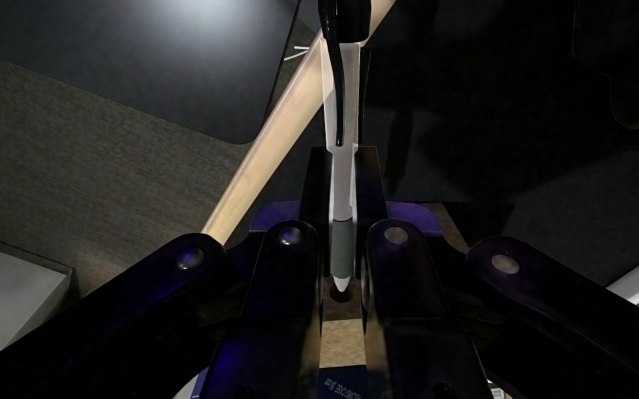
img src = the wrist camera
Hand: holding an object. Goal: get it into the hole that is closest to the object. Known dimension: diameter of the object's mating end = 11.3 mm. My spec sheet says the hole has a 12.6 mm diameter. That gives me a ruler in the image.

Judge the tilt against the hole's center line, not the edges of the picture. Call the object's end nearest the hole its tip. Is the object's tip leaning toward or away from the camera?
It's leaning away from the camera.
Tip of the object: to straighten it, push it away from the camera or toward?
Toward
